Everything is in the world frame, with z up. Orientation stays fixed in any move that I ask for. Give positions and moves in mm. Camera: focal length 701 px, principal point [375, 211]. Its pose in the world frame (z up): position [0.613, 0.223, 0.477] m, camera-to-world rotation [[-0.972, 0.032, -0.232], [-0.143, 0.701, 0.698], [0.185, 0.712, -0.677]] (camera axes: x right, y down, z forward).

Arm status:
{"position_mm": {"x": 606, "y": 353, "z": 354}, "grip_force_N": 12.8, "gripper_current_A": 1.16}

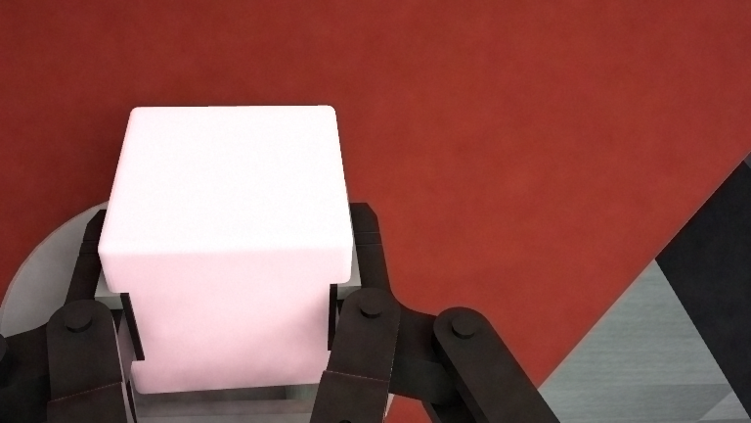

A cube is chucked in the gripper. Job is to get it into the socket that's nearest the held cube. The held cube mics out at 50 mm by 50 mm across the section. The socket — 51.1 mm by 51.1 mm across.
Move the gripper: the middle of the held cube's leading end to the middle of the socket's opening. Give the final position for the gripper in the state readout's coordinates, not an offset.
{"x": 614, "y": 362, "z": 349}
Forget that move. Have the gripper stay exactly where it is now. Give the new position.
{"x": 606, "y": 353, "z": 354}
